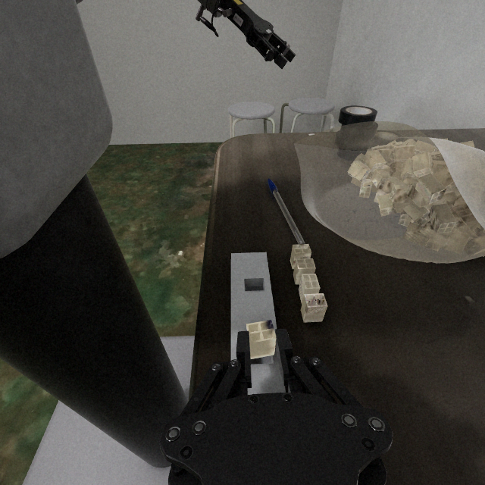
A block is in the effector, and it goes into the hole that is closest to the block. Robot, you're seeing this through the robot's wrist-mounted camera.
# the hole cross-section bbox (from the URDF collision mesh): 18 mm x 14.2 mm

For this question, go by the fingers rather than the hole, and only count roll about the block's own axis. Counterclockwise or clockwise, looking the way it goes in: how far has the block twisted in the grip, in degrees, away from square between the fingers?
counterclockwise, 9.1 degrees
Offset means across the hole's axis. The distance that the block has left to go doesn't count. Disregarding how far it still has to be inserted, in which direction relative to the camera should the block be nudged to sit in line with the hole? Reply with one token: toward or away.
toward
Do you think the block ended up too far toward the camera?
No
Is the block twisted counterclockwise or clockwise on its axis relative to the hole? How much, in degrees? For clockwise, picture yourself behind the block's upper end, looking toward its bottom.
Counterclockwise, 8.1 degrees
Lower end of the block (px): (260, 347)
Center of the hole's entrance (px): (260, 354)
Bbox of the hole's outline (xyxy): [247, 344, 273, 364]
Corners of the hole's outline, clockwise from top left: (247, 345), (271, 344), (273, 363), (248, 364)
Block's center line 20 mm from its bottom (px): (260, 334)
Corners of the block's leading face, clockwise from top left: (246, 340), (269, 336), (274, 354), (250, 359)
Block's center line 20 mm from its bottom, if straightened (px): (261, 333)
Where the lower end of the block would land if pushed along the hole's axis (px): (260, 351)
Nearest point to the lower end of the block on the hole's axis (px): (260, 349)
